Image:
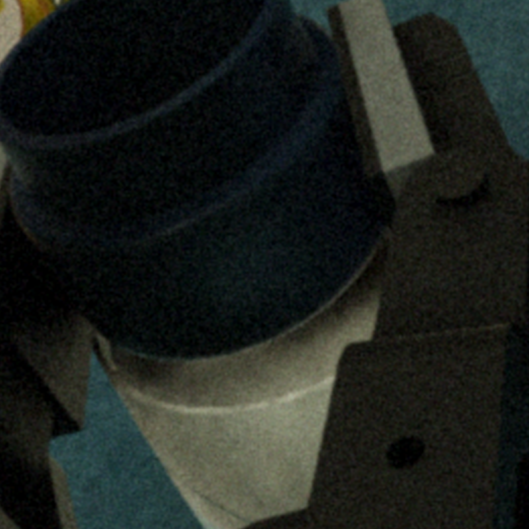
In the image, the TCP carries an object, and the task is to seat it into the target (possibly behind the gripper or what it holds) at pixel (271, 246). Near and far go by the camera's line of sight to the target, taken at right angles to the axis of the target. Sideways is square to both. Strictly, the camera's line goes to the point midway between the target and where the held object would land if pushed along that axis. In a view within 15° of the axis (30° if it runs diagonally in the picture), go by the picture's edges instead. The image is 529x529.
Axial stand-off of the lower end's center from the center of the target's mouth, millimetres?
6.0 mm
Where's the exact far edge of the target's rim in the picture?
(215, 154)
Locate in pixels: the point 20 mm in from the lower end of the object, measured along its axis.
(168, 114)
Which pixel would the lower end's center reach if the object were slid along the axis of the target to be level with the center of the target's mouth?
(256, 269)
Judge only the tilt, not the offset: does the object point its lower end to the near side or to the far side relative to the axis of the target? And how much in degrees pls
1 degree to the far side
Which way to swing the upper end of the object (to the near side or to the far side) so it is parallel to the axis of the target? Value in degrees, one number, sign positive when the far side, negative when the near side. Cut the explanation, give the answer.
1
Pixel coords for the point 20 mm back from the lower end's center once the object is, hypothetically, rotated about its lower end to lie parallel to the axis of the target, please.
(164, 115)
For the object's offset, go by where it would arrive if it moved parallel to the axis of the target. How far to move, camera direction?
2.6 mm away from the camera.
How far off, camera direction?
2.6 mm too close to the camera.
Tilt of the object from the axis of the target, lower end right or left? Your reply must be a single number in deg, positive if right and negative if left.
-1
